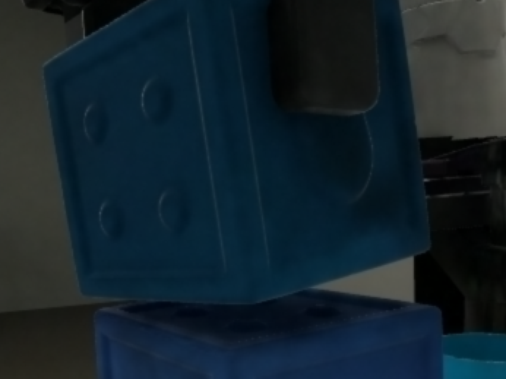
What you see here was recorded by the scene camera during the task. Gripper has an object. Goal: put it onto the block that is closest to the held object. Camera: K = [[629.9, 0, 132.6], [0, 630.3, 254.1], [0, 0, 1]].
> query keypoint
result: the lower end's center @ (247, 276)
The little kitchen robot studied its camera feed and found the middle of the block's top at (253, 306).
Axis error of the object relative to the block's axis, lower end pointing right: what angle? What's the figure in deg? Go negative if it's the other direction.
5.1
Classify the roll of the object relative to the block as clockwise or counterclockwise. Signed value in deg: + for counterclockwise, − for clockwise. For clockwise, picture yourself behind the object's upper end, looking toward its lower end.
8.1
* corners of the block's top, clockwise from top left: (90, 308), (269, 279), (446, 304), (226, 352)
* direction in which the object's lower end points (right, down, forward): [0.16, 0.99, 0.07]
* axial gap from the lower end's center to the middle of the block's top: 6.6 mm
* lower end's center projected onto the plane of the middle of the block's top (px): (249, 306)
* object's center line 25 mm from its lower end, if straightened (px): (241, 161)
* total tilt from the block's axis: 5.2°
